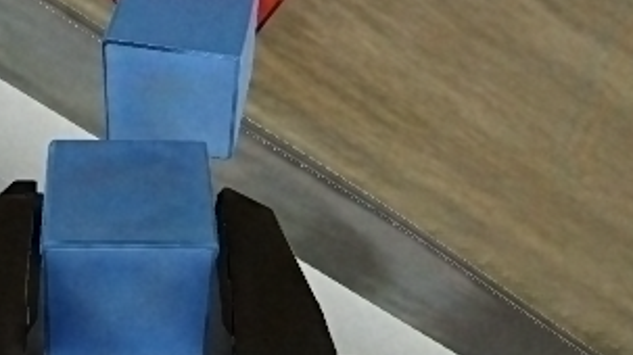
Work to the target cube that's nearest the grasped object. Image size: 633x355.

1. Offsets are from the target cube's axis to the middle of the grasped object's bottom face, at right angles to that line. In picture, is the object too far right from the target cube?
No
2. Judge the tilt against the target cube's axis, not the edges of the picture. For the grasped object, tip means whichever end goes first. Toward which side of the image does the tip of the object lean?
Left
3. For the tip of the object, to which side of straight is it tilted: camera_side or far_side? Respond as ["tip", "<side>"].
["tip", "far_side"]
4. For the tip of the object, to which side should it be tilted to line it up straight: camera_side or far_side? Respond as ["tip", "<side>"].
["tip", "camera_side"]
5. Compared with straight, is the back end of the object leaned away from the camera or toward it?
Toward the camera
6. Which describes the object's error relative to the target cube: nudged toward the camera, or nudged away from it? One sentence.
It's nudged away from the camera.
